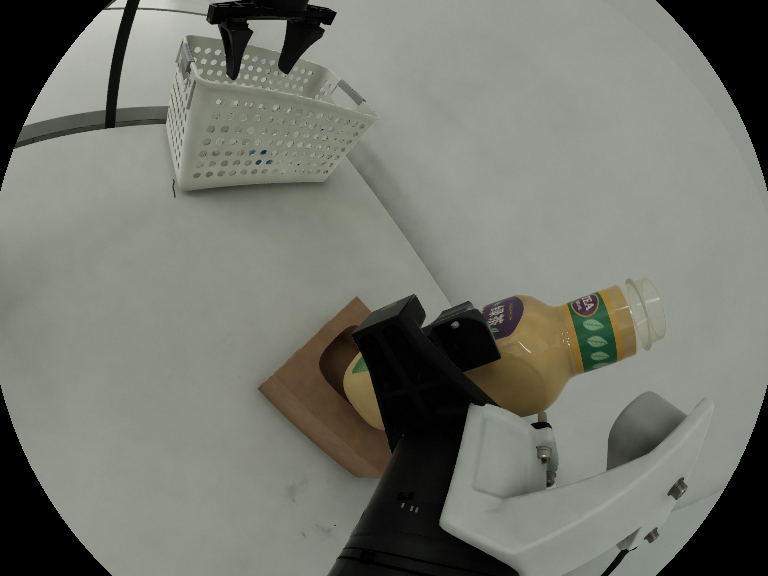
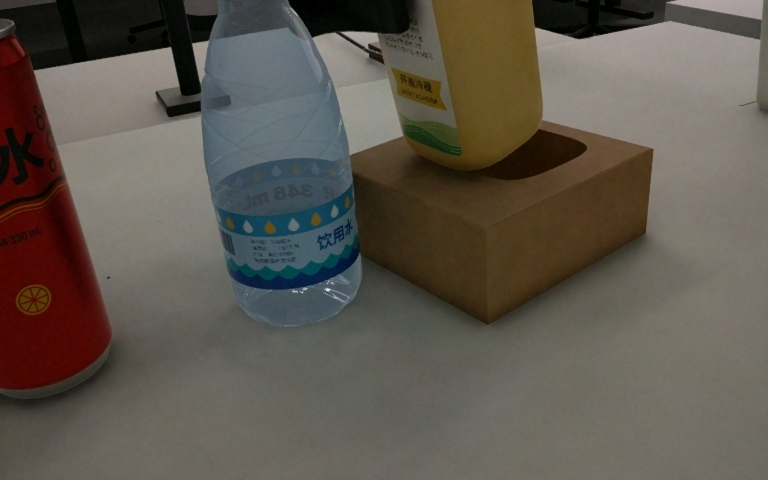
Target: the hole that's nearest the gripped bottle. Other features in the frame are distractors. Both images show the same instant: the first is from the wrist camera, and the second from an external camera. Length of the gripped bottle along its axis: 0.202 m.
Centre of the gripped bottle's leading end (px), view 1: (373, 385)
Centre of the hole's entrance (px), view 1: (362, 367)
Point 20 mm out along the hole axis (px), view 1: (375, 360)
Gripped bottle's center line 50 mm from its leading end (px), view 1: (427, 376)
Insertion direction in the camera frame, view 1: [-0.60, 0.50, 0.63]
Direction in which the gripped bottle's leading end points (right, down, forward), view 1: [-0.76, 0.33, 0.56]
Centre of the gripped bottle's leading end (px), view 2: (474, 135)
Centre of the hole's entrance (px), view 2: (509, 149)
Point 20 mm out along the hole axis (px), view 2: (509, 113)
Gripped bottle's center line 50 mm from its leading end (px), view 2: (458, 47)
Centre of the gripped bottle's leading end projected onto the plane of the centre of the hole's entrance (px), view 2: (474, 152)
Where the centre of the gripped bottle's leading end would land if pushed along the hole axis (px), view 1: (367, 388)
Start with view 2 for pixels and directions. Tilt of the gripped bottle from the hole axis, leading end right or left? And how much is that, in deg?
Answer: Right, 7 deg
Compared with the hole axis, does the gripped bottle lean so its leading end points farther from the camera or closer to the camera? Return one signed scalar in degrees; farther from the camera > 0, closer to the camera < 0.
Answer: 12
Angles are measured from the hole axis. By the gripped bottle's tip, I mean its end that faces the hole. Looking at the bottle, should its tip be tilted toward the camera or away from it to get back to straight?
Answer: toward
